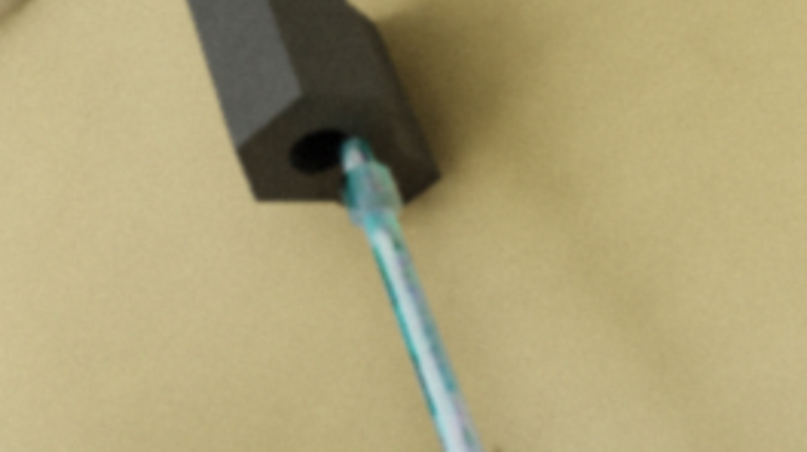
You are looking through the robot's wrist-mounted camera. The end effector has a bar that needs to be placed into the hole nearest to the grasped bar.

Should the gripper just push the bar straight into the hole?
Not yet. Tilt the bar's tail end 5° further from the camera, pivoting on its leading end. Shift the bar 6.2 mm to the left. Then guide it straight in.
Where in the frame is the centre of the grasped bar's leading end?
(352, 146)
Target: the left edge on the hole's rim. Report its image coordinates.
(289, 163)
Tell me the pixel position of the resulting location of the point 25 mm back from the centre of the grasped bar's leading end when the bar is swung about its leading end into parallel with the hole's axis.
(390, 244)
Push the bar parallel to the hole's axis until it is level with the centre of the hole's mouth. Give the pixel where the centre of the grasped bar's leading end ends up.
(349, 139)
